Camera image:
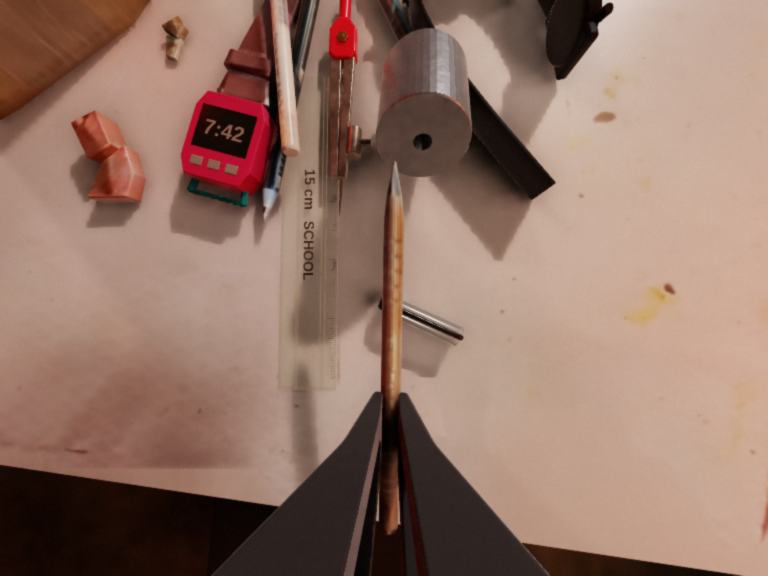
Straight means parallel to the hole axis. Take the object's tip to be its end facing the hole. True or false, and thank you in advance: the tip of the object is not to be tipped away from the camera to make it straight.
False

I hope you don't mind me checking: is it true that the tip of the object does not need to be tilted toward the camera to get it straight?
Yes

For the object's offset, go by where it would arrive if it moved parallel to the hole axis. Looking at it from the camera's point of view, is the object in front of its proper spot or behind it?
front

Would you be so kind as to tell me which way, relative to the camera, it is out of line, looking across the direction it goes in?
Toward the camera

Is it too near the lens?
Yes

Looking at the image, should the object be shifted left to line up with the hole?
No
